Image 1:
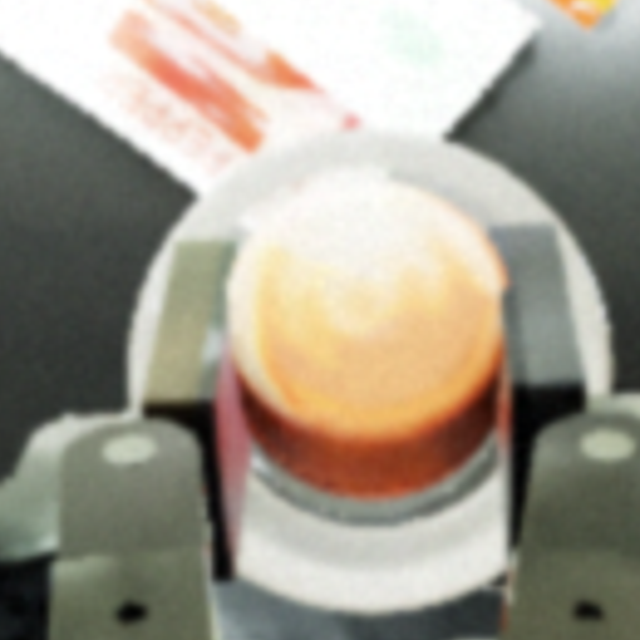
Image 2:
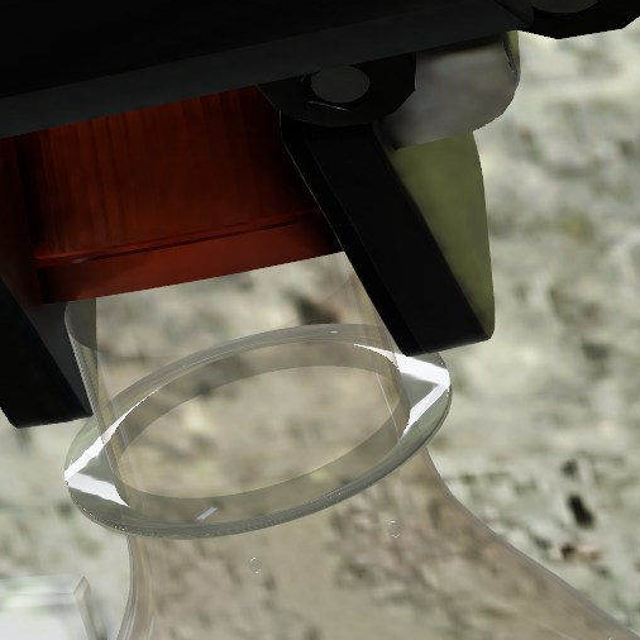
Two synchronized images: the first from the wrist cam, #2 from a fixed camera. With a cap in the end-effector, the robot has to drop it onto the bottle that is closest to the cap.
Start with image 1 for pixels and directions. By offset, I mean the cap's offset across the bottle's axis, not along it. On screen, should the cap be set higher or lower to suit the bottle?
lower
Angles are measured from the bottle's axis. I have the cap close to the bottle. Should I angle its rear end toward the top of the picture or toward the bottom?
Bottom
